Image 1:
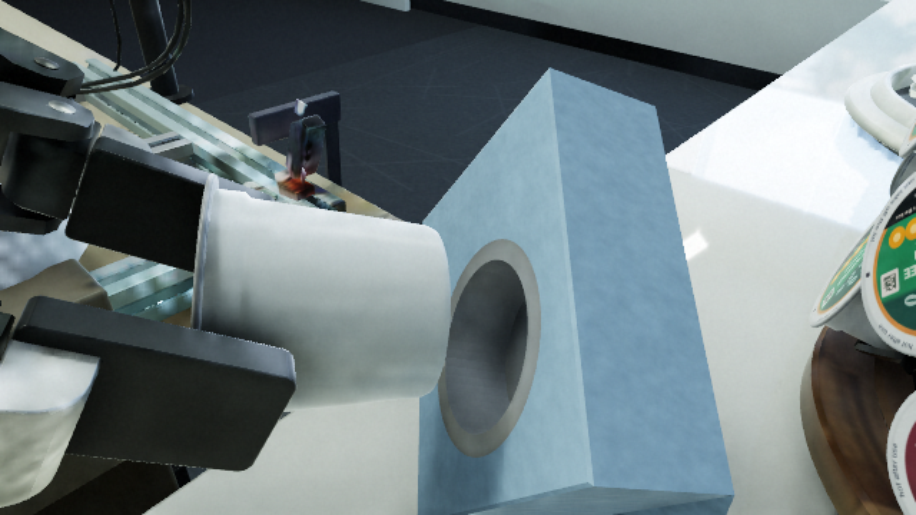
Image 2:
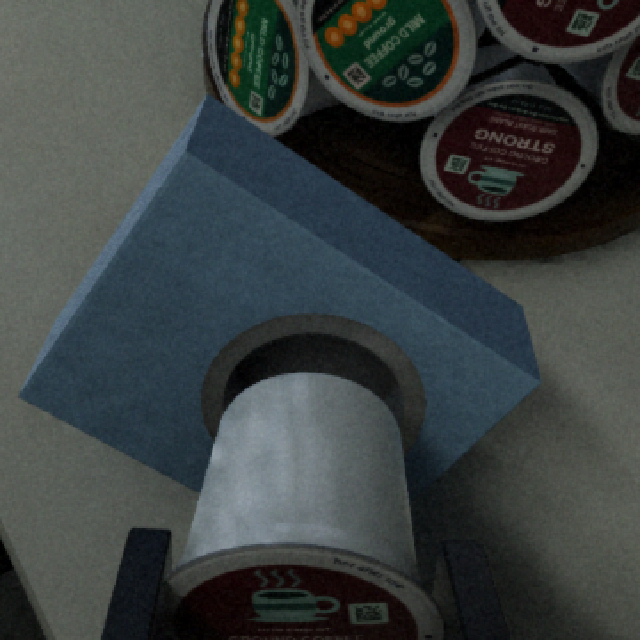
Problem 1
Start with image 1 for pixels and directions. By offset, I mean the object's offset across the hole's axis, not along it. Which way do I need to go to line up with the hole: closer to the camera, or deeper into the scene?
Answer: Deeper into the scene.
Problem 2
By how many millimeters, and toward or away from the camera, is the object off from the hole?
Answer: 3.5 mm toward the camera.
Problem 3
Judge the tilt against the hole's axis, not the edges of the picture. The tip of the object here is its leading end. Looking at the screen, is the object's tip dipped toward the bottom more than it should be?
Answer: No
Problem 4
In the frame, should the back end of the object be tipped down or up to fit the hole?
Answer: up
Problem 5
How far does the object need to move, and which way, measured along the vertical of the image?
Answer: 5.4 mm toward the bottom
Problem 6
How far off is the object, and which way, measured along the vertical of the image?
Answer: 5.4 mm toward the top
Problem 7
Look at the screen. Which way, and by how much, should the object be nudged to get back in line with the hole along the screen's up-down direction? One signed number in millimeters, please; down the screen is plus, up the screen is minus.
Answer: +5.4 mm
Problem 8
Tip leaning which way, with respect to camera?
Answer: Toward the camera.
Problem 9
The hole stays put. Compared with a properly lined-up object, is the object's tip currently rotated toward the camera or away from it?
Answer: The tip is rotated 6° toward the camera.
